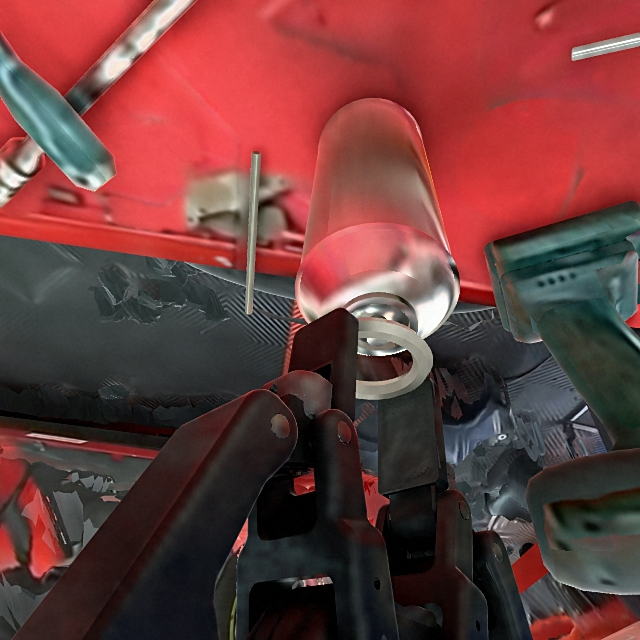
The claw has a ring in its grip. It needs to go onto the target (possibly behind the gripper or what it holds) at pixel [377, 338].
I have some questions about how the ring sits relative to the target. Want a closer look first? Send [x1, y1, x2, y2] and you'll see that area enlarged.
[270, 280, 440, 450]
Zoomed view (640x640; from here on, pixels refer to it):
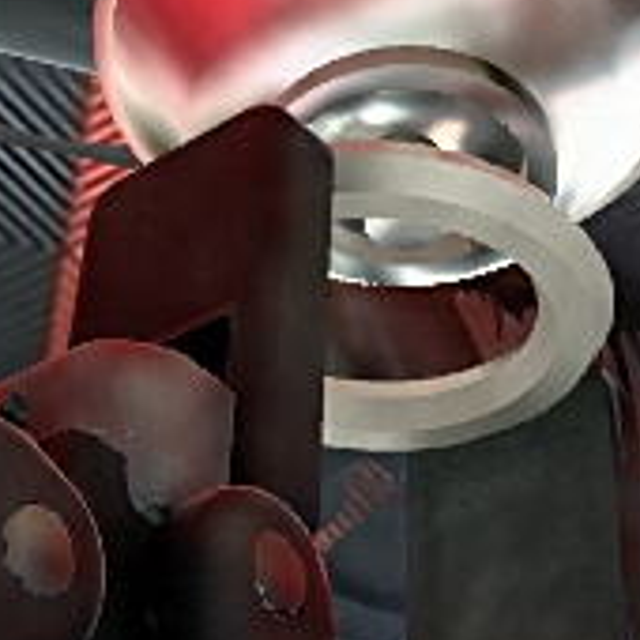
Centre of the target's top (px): (406, 221)
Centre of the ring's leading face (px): (374, 282)
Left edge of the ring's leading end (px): (153, 278)
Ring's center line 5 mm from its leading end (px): (372, 328)
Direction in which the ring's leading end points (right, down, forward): [0.10, -0.75, 0.65]
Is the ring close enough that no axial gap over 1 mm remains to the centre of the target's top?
No
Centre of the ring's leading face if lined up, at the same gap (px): (410, 323)
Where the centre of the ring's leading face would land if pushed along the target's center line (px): (372, 180)
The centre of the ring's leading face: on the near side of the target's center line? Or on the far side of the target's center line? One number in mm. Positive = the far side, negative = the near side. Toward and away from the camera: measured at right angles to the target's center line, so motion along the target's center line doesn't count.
-5.6
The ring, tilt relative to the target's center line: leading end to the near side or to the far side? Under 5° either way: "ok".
Near side
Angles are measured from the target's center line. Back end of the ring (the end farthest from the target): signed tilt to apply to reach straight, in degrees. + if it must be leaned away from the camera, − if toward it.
-6°
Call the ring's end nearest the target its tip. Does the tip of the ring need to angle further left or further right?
Further left
